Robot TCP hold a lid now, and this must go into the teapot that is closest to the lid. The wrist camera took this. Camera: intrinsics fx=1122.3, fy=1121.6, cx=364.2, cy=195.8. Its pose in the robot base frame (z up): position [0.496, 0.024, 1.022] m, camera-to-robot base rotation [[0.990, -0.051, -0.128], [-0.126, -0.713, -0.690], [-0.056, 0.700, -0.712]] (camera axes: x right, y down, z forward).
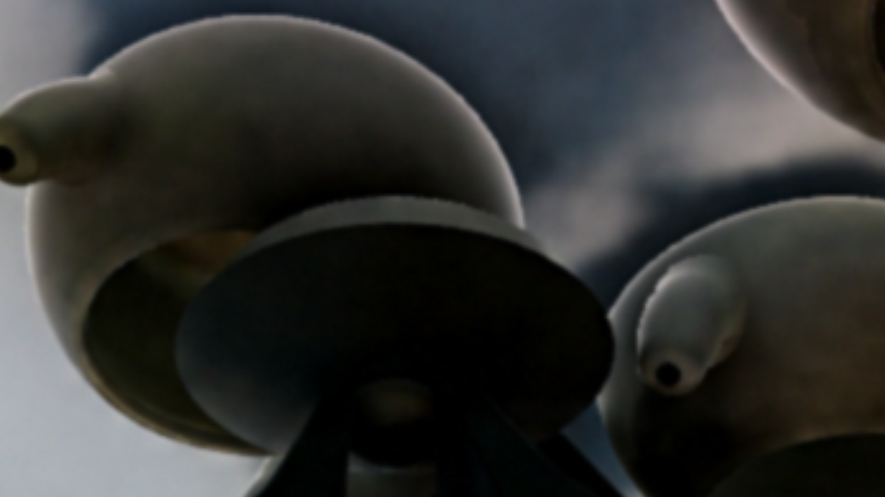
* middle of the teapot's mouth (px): [258, 353]
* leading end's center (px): [393, 316]
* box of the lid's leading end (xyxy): [213, 194, 575, 412]
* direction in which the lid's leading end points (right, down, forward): [0.01, -0.74, 0.68]
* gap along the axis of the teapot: 4 mm
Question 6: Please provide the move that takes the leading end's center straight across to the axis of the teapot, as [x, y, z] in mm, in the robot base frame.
[-22.0, -12.2, 0.0]
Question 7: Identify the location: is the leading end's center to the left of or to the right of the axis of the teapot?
right
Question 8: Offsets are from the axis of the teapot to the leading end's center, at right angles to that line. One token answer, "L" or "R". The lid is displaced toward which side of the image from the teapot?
R
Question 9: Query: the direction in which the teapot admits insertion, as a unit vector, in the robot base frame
[0.00, 0.00, -1.00]
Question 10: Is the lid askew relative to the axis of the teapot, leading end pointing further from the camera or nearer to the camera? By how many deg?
3 deg nearer
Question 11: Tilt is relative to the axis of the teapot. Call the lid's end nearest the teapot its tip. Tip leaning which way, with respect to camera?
Toward the camera.
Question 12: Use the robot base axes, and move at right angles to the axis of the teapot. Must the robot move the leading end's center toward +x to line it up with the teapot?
no
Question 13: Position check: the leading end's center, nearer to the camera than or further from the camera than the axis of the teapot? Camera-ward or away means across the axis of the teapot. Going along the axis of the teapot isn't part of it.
nearer
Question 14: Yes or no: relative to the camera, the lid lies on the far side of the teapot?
No
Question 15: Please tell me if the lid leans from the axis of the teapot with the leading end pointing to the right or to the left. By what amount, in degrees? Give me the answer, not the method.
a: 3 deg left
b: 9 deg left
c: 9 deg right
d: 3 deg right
a
